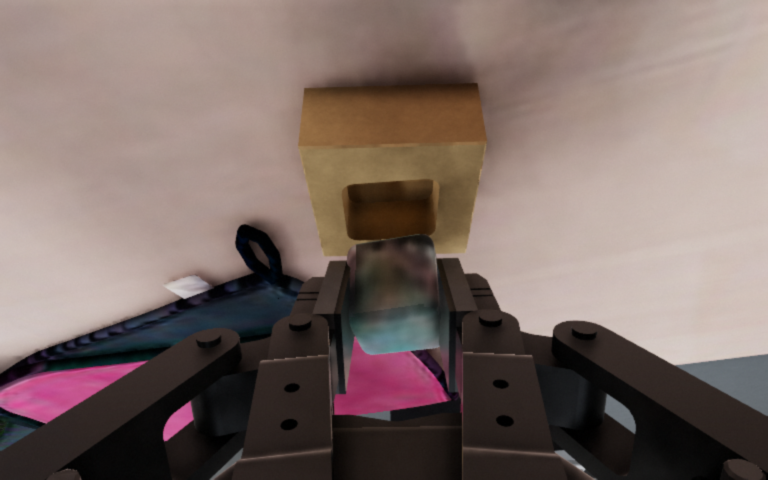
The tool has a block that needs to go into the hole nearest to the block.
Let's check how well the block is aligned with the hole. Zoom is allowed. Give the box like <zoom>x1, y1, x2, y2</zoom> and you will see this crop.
<zoom>220, 130, 510, 420</zoom>
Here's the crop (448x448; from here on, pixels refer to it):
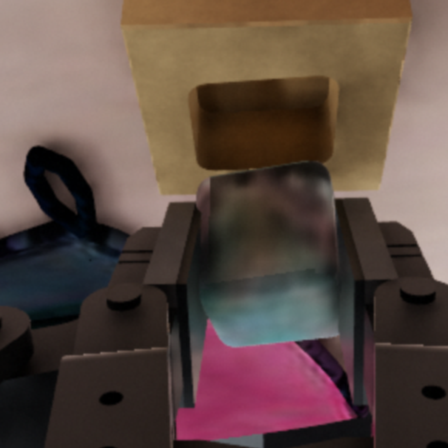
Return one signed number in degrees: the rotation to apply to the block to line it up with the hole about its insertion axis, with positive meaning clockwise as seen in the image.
9.5
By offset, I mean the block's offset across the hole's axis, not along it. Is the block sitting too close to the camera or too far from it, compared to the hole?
Too far
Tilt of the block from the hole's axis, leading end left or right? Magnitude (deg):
Right, 0.2 degrees
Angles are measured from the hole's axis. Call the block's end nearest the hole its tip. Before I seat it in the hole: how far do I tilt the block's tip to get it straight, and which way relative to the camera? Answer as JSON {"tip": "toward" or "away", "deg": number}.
{"tip": "toward", "deg": 3.0}
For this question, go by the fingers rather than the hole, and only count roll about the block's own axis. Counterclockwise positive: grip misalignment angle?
+9.2°
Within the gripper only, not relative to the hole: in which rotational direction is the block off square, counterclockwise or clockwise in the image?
Counterclockwise
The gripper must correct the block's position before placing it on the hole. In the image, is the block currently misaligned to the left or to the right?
To the right
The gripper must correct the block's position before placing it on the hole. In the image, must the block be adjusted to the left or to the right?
To the left
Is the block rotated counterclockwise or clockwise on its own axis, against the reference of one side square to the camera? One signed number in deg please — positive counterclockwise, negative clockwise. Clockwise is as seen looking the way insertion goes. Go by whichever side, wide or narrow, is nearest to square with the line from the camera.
9.4
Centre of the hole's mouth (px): [263, 127]
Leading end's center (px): [270, 200]
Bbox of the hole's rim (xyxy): [184, 75, 340, 171]
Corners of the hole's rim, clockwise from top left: [184, 79], [340, 75], [331, 167], [198, 171]
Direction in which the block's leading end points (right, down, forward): [-0.01, -0.80, 0.60]
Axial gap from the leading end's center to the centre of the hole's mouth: 1.0 cm
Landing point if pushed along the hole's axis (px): [269, 157]
